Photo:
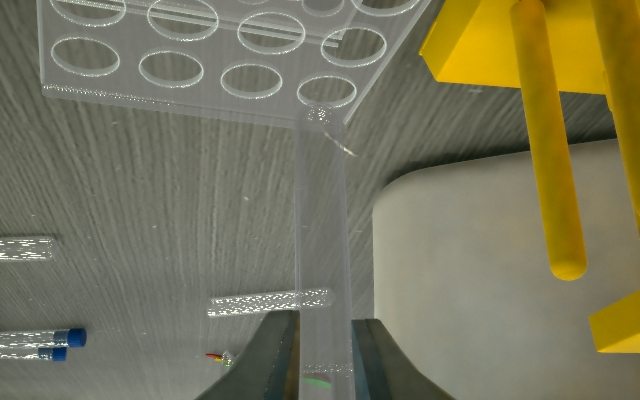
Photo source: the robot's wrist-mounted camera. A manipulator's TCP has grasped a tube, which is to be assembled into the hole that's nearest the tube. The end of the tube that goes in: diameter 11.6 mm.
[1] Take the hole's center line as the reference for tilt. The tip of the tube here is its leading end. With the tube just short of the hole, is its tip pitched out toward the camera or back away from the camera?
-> Back away from the camera
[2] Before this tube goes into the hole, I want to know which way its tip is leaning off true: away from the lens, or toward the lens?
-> Away from the lens
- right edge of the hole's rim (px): (355, 92)
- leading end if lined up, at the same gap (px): (327, 105)
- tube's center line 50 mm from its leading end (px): (323, 304)
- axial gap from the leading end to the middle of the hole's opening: 3.4 mm
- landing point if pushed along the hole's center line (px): (317, 94)
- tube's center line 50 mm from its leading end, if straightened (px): (325, 308)
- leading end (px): (317, 106)
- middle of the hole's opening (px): (326, 93)
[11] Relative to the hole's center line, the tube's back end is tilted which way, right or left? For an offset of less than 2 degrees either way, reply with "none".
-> none
